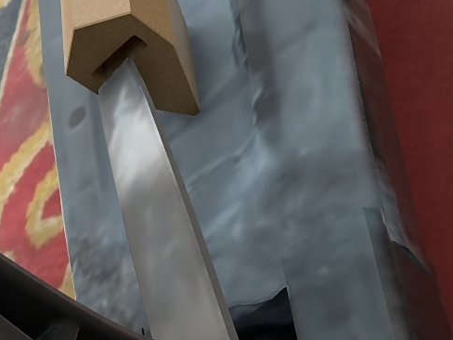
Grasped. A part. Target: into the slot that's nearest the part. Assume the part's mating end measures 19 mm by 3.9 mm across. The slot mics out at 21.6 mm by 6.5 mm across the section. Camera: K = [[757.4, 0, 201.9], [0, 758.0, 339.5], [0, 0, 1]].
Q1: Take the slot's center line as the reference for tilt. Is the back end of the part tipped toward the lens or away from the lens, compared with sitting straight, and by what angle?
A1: Toward the lens, 9°
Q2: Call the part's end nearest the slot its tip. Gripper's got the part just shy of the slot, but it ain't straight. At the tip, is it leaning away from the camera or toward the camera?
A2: Away
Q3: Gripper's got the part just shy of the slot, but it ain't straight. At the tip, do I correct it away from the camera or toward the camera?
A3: Toward
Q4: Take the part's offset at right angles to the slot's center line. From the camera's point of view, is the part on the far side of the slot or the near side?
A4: The far side
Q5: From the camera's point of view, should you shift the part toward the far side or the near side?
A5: The near side
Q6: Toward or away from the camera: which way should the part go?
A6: Toward the camera
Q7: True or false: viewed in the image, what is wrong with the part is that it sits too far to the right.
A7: False
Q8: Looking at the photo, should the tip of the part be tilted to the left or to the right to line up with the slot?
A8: To the right.
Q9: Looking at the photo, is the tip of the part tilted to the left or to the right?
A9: To the left.
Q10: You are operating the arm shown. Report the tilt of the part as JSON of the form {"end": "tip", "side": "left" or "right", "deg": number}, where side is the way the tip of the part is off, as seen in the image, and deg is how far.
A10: {"end": "tip", "side": "left", "deg": 6}
